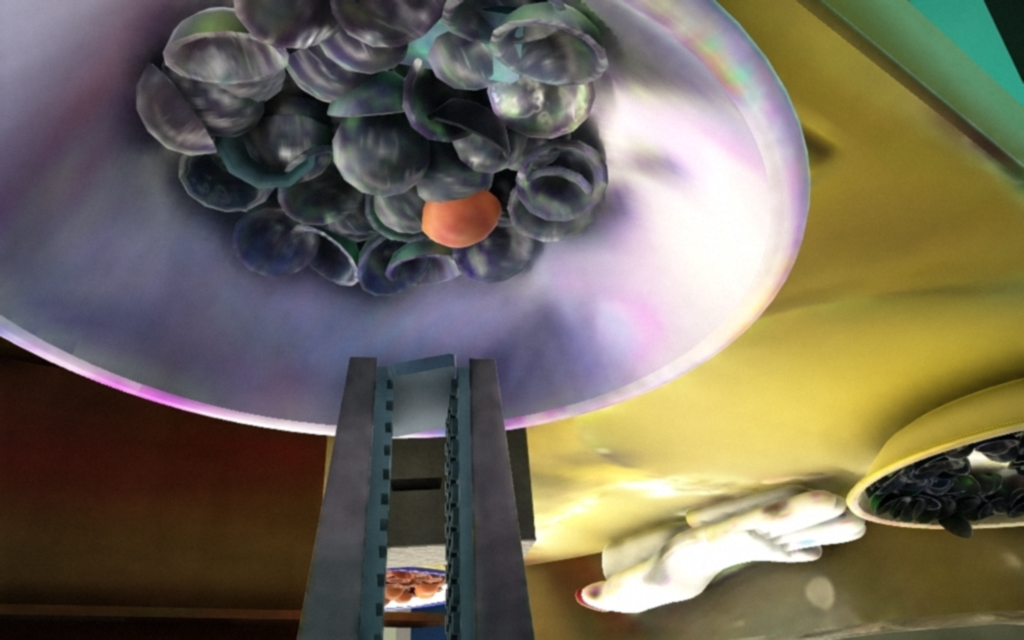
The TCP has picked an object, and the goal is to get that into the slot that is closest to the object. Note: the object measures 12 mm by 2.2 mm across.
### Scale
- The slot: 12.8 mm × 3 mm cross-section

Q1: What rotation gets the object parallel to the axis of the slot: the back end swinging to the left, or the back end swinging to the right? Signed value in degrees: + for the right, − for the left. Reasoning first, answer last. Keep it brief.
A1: Leading end at [417, 428]
30 mm back along its center line: [423, 374]
If it were straight, that would be at [418, 371]
The difference has a component of 4.2 px to the right
At about 5.66 px/mm, that's 4.2 / 5.66 = 0.7 mm
Its back end leans asin(0.7 / 30) = 1° that way, so its leading end points to the left
Answer: -1

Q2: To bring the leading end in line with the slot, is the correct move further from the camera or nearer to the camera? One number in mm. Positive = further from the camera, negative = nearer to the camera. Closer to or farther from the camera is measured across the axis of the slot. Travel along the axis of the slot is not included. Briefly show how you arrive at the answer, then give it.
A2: Leading end at [417, 428], slot at [416, 484]
Gap along the axis ≈ 31.9 mm
Pushed straight in, it lands at [416, 471]
Its miss has a component of 12.6 px further from the camera
Scale that way ≈ 3.95 px/mm
Offset = 12.6 / 3.95 = 3.2 mm
Answer: -3.2

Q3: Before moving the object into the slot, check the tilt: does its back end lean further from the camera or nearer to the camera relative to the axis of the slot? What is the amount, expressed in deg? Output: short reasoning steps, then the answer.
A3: Leading end at [417, 428]
30 mm back along its center line: [423, 374]
If it were straight, that would be at [418, 371]
The difference has a component of 2.7 px nearer to the camera
At about 5.16 px/mm, that's 2.7 / 5.16 = 0.5 mm
Its back end leans asin(0.5 / 30) = 1° that way, so its leading end points further from the camera
Answer: Nearer, 1 degree

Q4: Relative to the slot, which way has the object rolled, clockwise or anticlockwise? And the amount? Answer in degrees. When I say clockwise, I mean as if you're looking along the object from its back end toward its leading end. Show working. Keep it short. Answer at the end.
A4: Across its leading end, its midline runs from [390, 434] to [444, 422]
Matched to the slot, that would run from [389, 429] to [445, 427]
So it's rolled about 11° anticlockwise
Answer: Anticlockwise, 11 degrees

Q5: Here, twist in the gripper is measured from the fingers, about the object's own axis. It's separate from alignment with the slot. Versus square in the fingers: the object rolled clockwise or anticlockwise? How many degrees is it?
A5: Anticlockwise, 13 degrees
